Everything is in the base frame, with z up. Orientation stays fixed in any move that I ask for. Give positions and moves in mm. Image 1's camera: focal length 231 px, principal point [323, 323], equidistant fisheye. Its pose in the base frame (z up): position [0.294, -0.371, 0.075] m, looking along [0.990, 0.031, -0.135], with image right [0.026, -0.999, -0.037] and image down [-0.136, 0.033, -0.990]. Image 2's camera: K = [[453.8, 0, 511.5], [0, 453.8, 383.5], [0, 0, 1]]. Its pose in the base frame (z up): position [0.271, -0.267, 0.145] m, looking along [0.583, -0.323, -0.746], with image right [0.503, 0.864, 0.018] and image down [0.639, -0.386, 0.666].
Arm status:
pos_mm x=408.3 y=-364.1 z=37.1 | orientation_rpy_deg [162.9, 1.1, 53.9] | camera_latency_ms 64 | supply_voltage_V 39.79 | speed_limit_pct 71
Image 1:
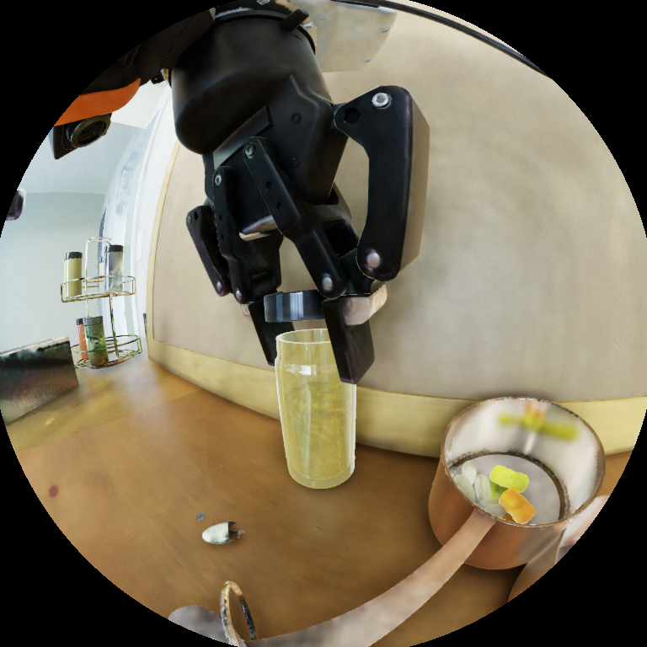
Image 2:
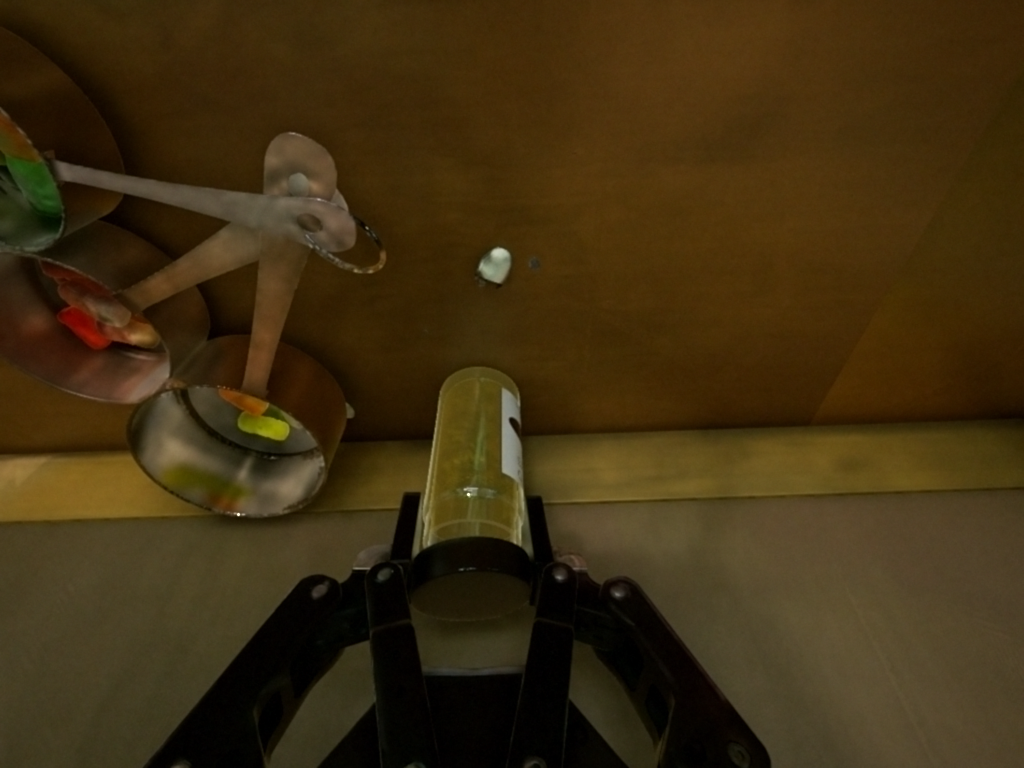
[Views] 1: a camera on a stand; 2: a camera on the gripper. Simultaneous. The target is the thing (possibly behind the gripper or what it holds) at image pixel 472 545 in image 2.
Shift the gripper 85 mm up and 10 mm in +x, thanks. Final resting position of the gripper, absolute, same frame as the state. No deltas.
x=418.3 y=-364.1 z=122.1
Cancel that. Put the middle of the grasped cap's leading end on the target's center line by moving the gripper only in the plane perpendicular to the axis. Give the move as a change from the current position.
x=1.8 y=-1.2 z=0.0
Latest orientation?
[162.9, 1.1, 53.9]
